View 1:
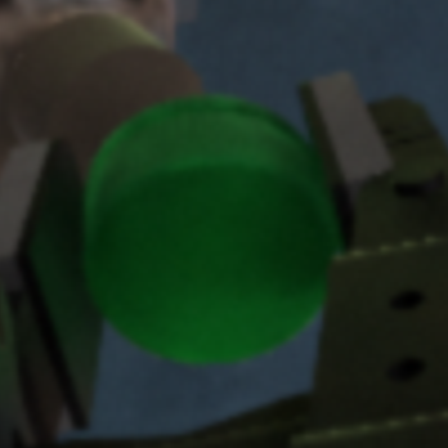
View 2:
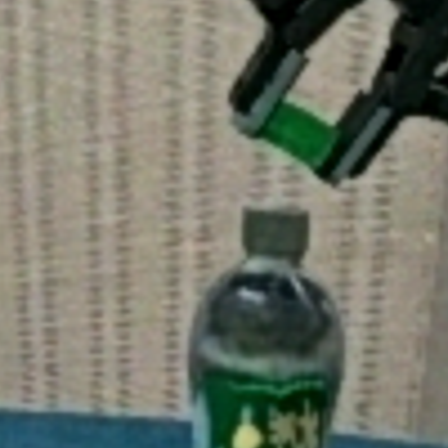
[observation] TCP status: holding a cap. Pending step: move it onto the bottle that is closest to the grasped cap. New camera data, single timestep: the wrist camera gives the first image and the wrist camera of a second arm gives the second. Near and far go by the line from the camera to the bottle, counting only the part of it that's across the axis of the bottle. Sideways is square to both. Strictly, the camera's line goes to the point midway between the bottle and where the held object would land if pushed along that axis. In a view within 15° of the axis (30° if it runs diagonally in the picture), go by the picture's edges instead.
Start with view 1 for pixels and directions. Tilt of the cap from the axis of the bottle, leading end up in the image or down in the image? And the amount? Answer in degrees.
20 degrees up
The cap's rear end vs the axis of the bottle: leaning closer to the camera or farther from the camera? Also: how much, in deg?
17 degrees closer
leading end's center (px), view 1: (204, 197)
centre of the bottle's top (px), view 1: (128, 128)
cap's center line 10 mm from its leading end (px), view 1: (208, 238)
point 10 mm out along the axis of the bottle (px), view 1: (161, 156)
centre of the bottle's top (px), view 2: (277, 208)
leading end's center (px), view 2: (282, 150)
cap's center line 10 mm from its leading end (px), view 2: (295, 128)
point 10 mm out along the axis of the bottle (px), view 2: (278, 183)
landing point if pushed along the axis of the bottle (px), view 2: (278, 208)
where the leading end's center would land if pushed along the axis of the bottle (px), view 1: (126, 129)
